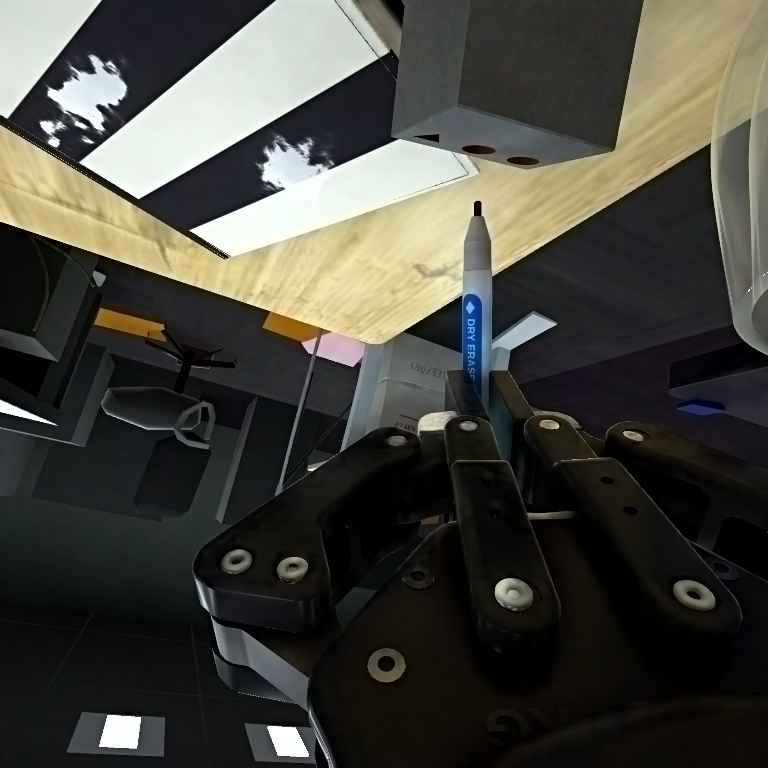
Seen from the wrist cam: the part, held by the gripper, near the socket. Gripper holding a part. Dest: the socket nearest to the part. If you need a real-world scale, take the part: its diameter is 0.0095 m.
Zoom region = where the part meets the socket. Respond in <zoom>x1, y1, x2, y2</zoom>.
<zoom>410, 100, 620, 310</zoom>
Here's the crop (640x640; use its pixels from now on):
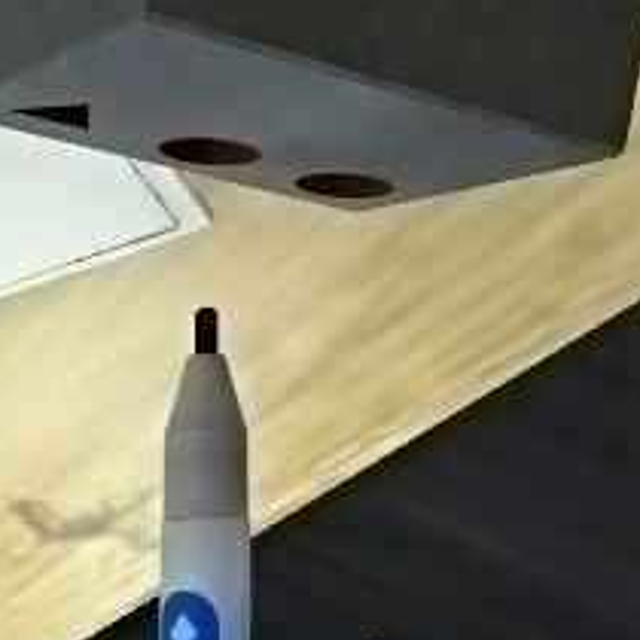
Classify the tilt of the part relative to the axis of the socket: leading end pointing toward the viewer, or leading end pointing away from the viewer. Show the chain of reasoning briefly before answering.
If it were straight, the part would be seen about 81° from end-on
It's seen about 77° from end-on
Its back end leans 81 - 77 = 4° toward the viewer, so its leading end points away from the viewer
=> Away
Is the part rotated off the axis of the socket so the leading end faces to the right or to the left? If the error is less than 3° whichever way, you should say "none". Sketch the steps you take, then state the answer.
Leading end at (206, 307)
30 mm back along its center line: (205, 597)
If it were straight, that would be at (165, 596)
The difference has a component of 39.8 px to the right
At about 9.36 px/mm, that's 39.8 / 9.36 = 4.3 mm
Its back end leans asin(4.3 / 30) = 8° that way, so its leading end points to the left
=> Left
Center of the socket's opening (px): (209, 152)
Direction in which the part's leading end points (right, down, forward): [-0.02, -0.99, -0.12]
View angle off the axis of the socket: 76°
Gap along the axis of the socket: 15.6 mm
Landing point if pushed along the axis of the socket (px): (229, 147)
